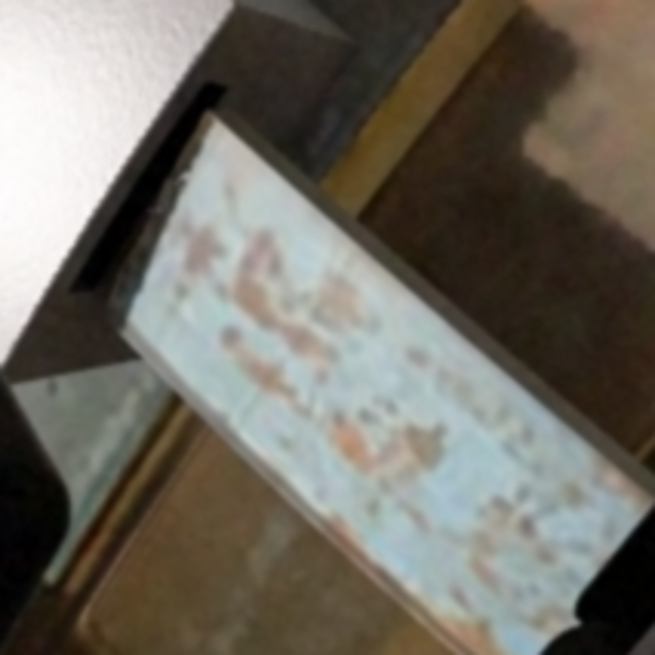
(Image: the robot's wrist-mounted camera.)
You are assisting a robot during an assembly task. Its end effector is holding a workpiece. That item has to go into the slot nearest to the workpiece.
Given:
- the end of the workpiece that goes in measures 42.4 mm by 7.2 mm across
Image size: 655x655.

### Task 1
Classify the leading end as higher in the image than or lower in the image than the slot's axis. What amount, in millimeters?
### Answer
Lower, 1 mm

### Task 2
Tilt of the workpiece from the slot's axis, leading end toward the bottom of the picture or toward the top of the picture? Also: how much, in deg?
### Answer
0 deg

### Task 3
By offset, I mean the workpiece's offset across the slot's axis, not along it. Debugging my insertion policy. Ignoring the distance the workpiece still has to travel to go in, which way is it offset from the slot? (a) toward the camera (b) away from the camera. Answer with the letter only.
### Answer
b

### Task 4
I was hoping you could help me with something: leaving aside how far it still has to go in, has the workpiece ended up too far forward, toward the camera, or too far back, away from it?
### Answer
back

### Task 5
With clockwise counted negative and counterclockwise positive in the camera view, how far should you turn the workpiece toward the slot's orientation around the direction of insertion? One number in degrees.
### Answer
-9°

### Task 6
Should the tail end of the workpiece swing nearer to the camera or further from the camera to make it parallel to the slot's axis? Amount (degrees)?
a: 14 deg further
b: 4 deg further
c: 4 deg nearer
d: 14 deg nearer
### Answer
b

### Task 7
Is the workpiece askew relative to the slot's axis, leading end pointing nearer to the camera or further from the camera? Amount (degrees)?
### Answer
Further, 4 deg
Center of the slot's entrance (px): [144, 190]
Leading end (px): [158, 211]
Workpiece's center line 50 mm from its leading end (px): [365, 406]
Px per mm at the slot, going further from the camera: 2.7
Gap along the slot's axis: 3 mm
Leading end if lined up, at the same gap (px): [154, 200]
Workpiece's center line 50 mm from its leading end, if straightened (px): [368, 411]
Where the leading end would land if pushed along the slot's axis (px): [148, 201]
